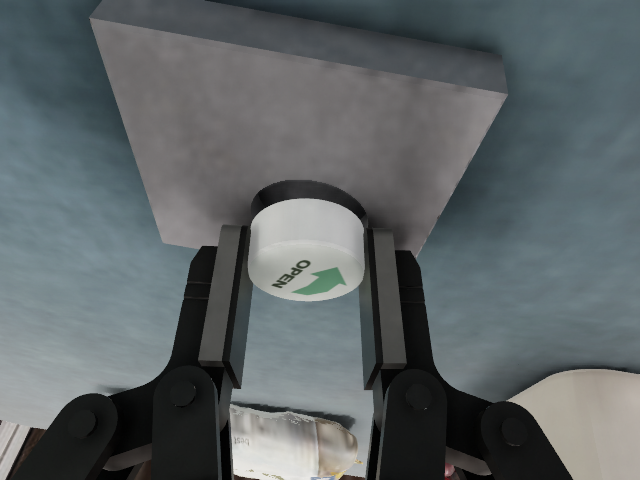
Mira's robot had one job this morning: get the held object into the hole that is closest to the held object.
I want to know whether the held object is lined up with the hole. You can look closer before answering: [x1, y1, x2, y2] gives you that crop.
[210, 80, 440, 310]
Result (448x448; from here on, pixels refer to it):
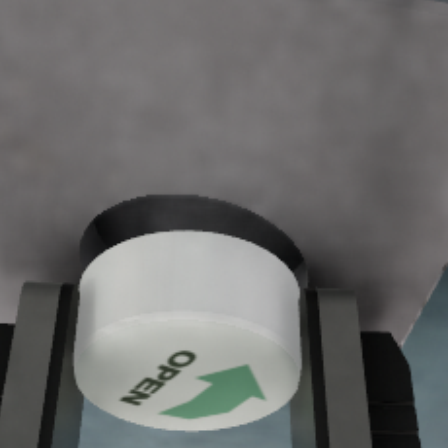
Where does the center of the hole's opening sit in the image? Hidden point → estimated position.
(192, 272)
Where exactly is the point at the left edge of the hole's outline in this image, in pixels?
(79, 251)
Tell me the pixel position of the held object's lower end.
(189, 299)
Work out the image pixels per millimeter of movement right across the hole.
7.0
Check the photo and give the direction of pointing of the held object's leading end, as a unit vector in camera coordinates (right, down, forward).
[0.01, -0.83, 0.55]
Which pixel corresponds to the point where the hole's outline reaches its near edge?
(206, 197)
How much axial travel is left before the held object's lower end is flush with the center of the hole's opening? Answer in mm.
2.1 mm
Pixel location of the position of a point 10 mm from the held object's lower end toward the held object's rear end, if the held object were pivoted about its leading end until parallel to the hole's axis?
(179, 357)
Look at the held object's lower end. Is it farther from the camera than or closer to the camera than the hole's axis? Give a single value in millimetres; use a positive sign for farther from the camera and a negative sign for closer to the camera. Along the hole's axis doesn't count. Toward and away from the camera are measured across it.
+3.7
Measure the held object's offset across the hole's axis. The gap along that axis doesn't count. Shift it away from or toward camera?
Toward
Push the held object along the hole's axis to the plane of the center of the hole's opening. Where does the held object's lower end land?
(191, 287)
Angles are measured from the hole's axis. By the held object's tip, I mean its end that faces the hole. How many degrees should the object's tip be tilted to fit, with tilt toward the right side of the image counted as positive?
7°
